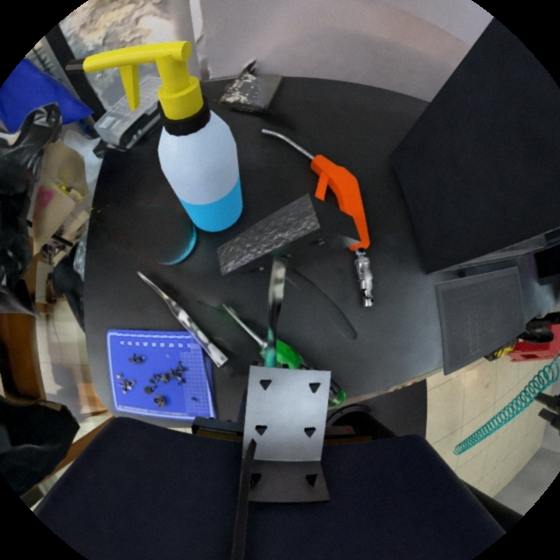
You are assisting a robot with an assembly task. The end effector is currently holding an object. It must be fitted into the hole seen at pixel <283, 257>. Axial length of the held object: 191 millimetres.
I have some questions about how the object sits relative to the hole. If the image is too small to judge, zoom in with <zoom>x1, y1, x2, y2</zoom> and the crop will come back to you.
<zoom>230, 210, 330, 310</zoom>
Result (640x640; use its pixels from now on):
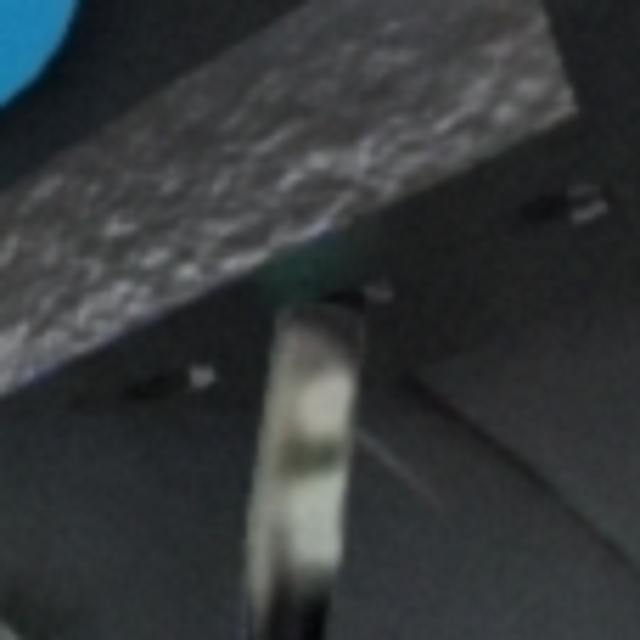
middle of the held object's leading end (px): [321, 313]
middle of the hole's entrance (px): [344, 305]
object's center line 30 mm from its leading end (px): [290, 545]
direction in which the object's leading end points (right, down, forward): [0.13, -0.97, 0.19]
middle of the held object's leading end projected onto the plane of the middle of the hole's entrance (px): [313, 282]
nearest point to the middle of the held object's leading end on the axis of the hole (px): [352, 333]

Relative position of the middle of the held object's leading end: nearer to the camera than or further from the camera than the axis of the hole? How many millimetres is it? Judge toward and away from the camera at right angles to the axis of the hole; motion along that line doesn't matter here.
Hard to tell from this view: probably between 26 mm nearer and 12 mm nearer. I'd look again from closer, or from another side.

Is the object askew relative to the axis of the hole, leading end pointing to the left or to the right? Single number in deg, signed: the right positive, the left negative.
21

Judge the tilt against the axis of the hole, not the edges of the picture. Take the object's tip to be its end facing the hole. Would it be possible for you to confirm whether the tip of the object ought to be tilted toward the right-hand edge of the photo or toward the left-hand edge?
It ought to be tilted toward the left-hand edge.

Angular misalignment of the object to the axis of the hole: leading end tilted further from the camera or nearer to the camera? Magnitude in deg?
further, 4 degrees
